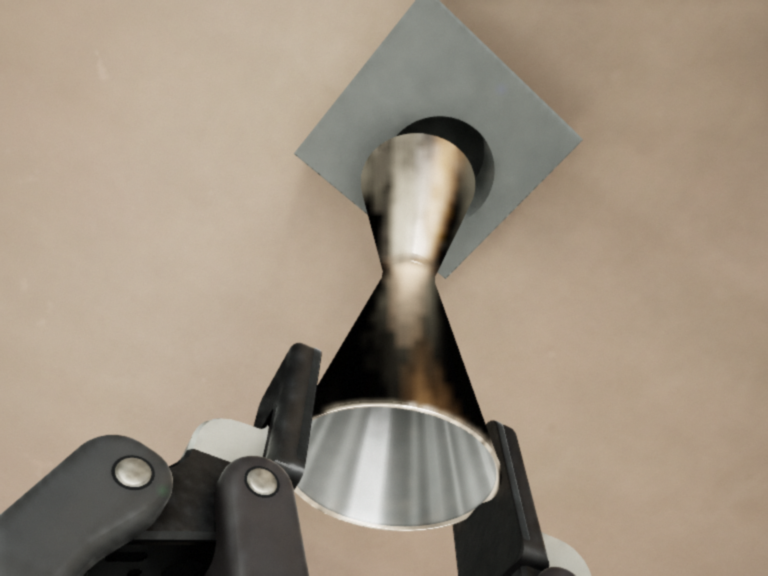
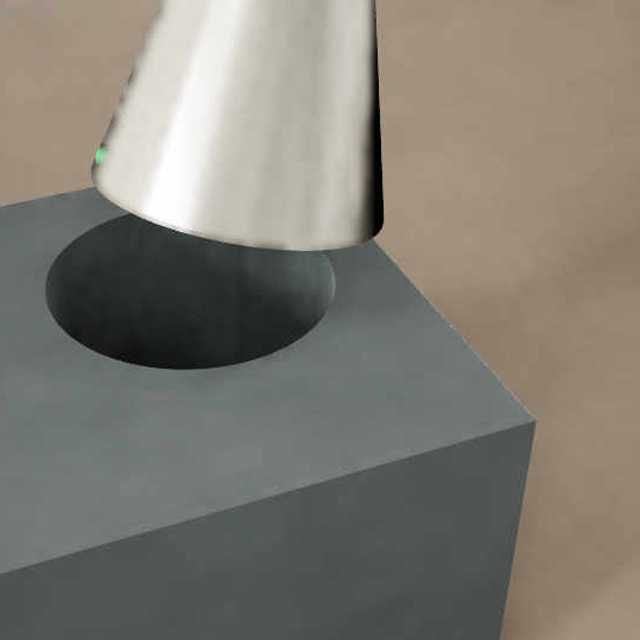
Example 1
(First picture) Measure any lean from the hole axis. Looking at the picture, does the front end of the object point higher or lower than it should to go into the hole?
higher
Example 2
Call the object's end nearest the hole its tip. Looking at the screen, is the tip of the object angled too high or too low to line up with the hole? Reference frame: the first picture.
Too high
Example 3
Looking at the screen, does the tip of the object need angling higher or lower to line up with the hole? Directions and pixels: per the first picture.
Lower
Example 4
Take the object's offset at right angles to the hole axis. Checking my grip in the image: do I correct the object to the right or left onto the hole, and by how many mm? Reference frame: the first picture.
Right, 8 mm
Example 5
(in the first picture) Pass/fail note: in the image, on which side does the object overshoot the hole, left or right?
Left
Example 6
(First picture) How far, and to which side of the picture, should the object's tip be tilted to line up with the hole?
3° to the left
